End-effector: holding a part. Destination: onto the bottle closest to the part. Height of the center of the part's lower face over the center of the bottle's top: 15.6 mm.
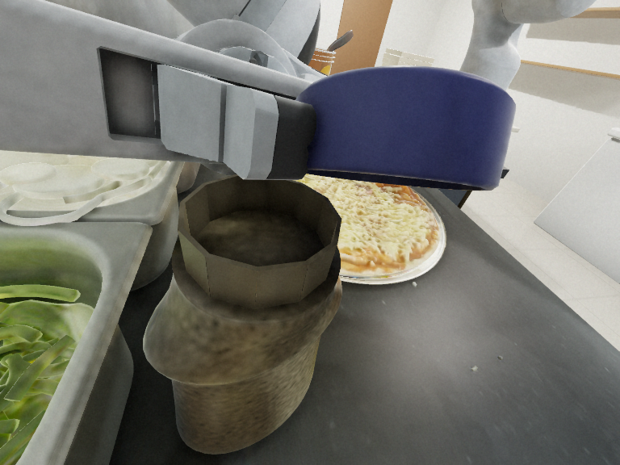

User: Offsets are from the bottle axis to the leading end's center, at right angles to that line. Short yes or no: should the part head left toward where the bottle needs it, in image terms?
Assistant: Yes
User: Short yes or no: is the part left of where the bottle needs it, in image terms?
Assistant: No
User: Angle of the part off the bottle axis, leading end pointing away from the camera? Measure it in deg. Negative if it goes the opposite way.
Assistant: -27
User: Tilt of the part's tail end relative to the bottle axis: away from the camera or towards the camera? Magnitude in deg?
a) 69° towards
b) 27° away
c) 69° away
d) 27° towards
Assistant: b
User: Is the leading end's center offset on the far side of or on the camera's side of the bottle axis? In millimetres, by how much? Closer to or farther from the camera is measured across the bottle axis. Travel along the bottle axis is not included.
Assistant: 7 mm to the far side
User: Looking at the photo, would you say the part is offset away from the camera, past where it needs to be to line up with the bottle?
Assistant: Yes
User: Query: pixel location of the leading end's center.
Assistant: (381, 180)
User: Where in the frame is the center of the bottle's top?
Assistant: (265, 210)
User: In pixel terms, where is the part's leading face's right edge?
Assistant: (477, 191)
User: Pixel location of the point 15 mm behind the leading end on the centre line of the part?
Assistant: (390, 128)
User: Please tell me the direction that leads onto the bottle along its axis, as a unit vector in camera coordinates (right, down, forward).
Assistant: [-0.17, 0.77, 0.62]
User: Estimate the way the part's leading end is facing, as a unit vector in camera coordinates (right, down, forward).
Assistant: [-0.11, 0.98, 0.19]
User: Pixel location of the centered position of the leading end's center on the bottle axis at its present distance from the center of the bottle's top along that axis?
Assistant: (268, 165)
